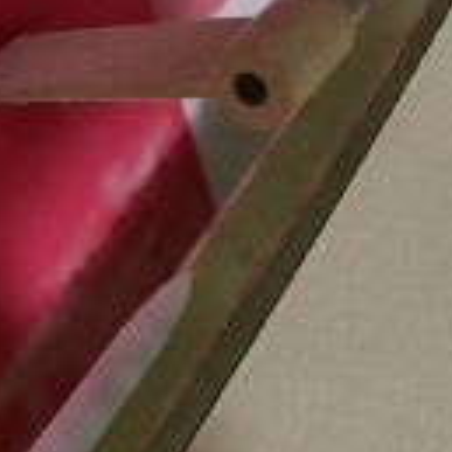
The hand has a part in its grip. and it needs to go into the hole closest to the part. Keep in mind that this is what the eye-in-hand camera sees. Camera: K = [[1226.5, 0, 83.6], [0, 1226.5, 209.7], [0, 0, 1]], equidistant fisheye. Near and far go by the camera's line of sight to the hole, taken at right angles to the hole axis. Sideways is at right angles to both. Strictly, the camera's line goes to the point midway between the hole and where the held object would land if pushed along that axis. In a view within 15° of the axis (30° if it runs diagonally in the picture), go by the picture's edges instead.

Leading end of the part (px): x=189, y=273
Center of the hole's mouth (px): x=250, y=89
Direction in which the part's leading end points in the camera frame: [0.47, -0.53, 0.70]
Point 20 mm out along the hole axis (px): x=172, y=170
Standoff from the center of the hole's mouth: 33 mm
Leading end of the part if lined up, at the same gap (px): x=114, y=232
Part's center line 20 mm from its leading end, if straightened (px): x=89, y=389
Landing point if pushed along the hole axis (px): x=317, y=122
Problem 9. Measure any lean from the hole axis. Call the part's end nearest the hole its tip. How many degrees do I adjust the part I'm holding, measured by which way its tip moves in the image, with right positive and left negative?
3°
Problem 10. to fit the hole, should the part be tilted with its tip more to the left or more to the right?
right
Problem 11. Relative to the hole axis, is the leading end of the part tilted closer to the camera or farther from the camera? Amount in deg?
Farther, 6 degrees
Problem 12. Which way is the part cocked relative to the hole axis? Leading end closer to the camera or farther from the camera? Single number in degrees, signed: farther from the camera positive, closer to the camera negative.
6
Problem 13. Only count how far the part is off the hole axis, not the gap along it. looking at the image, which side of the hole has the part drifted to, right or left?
right
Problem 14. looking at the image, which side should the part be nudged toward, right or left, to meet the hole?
left
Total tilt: 7 degrees
